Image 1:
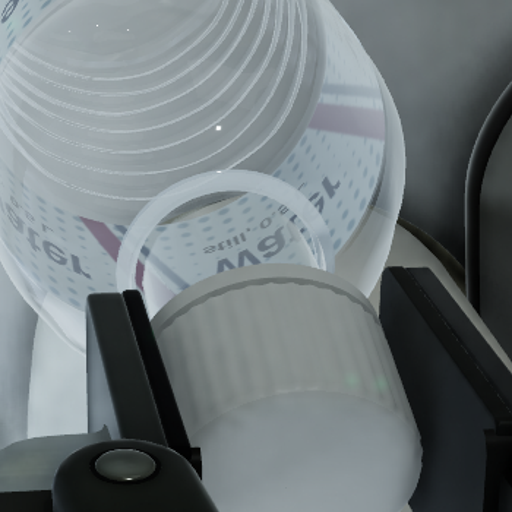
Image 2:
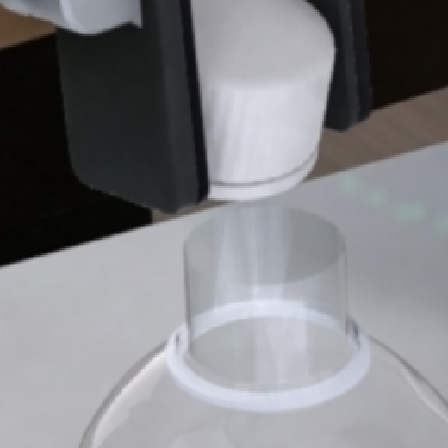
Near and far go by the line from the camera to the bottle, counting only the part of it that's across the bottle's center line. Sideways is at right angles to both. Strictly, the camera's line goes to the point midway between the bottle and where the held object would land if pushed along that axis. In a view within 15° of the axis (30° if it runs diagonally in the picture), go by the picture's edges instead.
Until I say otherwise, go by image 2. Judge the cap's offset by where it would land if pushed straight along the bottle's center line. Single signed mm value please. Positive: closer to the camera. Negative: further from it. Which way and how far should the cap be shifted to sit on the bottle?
3.4

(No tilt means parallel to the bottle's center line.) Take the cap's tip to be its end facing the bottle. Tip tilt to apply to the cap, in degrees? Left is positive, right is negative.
-10°

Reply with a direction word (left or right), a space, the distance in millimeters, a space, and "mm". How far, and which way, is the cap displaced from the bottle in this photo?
left 5.8 mm

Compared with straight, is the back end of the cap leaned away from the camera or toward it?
Toward the camera

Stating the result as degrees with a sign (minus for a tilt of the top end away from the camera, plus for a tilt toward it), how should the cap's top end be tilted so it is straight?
-10°

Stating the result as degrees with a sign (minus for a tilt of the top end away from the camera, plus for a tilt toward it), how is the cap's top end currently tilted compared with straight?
+10°
